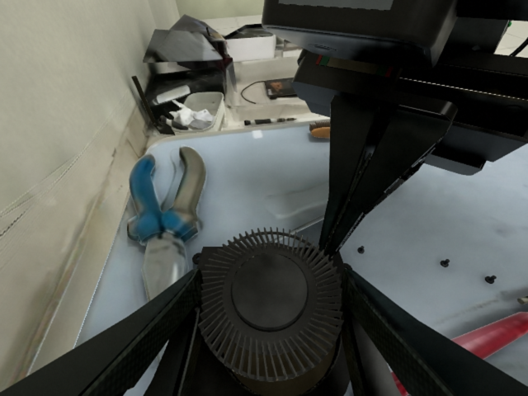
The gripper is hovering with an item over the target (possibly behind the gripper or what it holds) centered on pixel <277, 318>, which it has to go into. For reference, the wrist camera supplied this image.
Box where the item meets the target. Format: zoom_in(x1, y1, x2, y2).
zoom_in(180, 136, 440, 396)
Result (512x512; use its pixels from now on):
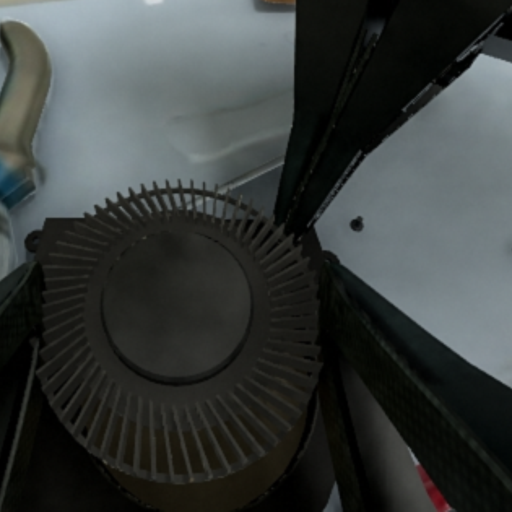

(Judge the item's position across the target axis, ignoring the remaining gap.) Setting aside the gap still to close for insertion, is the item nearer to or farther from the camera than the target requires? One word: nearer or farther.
farther

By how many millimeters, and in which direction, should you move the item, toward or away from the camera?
2.8 mm toward the camera

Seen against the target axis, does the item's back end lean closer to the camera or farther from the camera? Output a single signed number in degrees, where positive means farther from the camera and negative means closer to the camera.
2

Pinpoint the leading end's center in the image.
(177, 306)

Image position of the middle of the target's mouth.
(192, 359)

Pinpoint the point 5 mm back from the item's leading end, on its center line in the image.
(176, 296)

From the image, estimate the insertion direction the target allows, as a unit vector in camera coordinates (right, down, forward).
[0.06, 0.66, 0.75]

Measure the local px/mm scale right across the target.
4.0

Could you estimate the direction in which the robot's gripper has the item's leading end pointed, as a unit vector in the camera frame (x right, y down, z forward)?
[0.04, 0.69, 0.73]

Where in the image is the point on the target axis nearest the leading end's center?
(190, 319)

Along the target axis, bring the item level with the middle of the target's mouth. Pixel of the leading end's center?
(181, 348)
